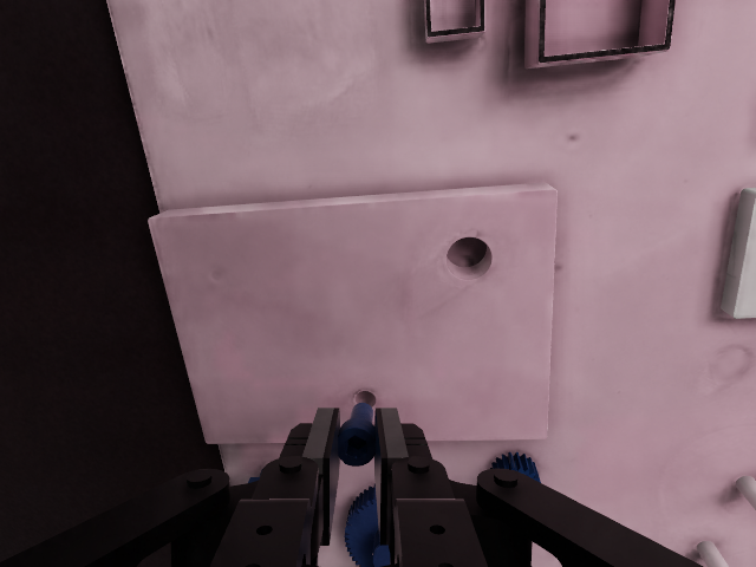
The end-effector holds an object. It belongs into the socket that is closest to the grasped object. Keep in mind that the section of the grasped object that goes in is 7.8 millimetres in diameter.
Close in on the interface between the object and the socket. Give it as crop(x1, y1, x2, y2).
crop(240, 230, 490, 480)
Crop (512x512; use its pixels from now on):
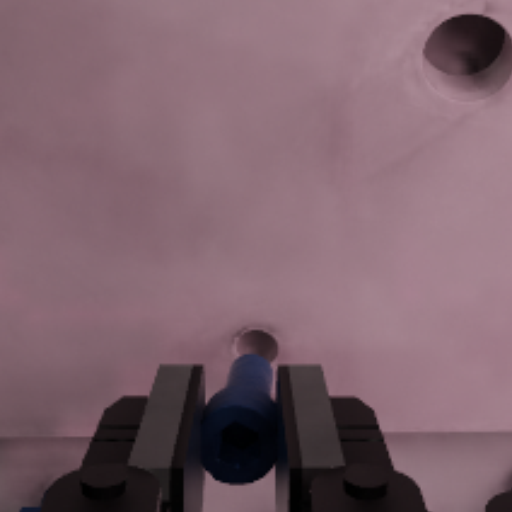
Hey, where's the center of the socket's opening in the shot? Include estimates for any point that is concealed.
[257, 348]
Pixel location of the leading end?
[251, 374]
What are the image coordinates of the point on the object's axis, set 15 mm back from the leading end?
[244, 411]
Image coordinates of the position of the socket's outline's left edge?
[236, 344]
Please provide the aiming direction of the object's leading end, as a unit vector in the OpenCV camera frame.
[0.05, -0.12, 0.99]
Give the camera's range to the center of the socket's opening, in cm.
20.4 cm
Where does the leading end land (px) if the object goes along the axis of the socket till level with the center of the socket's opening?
[267, 291]
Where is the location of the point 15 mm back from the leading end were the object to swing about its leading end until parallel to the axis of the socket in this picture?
[240, 432]
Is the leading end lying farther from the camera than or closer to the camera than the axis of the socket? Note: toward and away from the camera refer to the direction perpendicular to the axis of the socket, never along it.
closer
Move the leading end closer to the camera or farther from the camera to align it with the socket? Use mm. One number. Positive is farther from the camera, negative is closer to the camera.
14
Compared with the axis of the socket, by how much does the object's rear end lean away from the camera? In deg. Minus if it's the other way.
-14
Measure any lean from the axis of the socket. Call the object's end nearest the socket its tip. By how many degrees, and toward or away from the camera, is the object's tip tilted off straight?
14 degrees, away from the camera.
